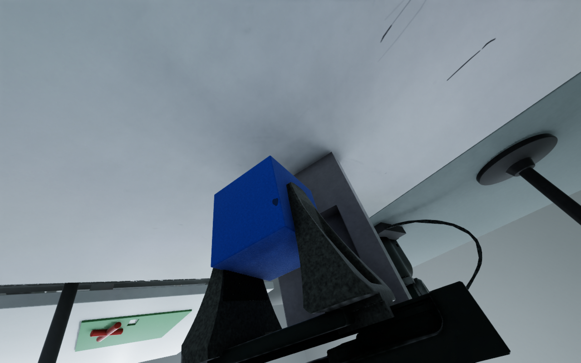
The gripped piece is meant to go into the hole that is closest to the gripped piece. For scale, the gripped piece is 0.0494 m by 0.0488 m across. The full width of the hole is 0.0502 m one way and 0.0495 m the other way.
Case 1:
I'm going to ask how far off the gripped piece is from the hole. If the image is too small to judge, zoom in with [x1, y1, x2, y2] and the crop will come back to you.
[190, 163, 390, 363]
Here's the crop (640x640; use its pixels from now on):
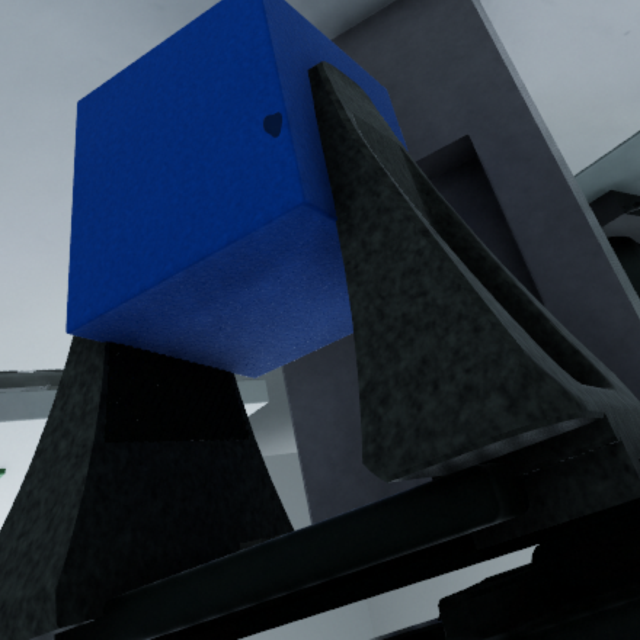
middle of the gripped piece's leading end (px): (326, 226)
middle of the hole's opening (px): (421, 252)
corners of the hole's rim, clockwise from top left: (324, 209), (468, 133), (545, 307), (370, 381)
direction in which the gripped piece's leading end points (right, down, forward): [0.56, 0.47, 0.68]
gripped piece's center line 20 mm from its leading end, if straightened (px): (273, 201)
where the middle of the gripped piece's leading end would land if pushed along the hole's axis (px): (411, 268)

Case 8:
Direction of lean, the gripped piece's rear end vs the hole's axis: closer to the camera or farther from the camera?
farther

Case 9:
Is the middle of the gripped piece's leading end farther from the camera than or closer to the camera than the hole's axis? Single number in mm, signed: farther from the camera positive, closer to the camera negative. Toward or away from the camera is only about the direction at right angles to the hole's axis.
0.6

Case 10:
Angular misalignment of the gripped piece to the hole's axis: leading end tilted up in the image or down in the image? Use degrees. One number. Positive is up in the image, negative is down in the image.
-1

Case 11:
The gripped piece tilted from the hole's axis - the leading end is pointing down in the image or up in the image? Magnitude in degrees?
1 deg down

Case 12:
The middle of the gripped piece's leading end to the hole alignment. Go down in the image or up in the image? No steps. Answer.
up

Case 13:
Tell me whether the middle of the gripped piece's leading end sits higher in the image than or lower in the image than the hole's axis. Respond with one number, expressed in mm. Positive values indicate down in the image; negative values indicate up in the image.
4.9
